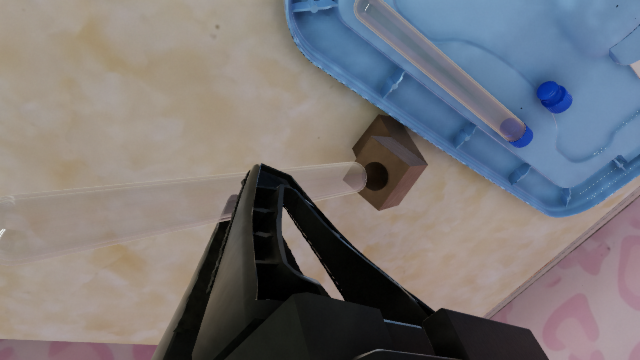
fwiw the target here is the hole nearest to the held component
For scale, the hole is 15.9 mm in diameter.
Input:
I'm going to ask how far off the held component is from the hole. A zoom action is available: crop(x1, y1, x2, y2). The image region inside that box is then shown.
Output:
crop(280, 120, 420, 260)
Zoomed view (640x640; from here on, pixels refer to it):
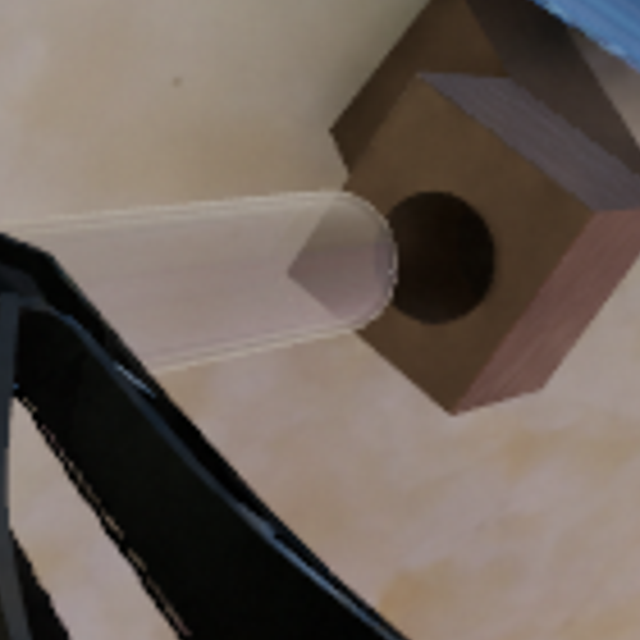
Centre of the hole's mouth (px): (433, 257)
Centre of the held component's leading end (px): (333, 261)
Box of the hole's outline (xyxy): [373, 191, 495, 324]
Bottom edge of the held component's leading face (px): (342, 332)
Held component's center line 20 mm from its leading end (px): (237, 276)
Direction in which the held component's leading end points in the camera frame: [0.53, -0.08, 0.84]
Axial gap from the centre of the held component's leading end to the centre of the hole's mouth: 28 mm
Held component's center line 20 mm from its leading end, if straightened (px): (237, 272)
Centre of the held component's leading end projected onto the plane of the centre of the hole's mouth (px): (444, 249)
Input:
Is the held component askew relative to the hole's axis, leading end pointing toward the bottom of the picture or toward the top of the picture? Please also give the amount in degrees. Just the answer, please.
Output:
1 degree up
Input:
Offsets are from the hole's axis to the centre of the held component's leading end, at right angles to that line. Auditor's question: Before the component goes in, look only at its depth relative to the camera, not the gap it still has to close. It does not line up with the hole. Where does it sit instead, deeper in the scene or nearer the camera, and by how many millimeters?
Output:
Nearer the camera, 2 mm
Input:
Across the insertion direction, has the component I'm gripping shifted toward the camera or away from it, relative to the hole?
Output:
It has shifted toward the camera.
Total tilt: 1 degree
